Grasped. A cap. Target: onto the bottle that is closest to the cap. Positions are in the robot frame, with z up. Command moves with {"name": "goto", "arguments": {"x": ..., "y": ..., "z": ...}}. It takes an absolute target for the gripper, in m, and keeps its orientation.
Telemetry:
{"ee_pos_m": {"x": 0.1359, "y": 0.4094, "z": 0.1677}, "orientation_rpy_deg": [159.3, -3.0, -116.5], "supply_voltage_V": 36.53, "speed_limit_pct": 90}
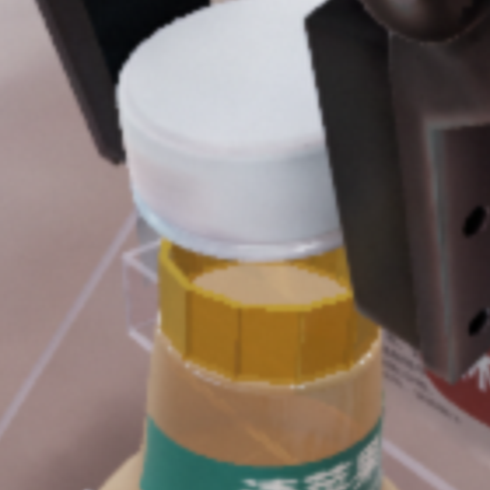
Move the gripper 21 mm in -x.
{"name": "goto", "arguments": {"x": 0.1149, "y": 0.4094, "z": 0.1677}}

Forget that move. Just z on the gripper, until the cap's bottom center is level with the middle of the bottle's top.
{"name": "goto", "arguments": {"x": 0.1359, "y": 0.4094, "z": 0.1554}}
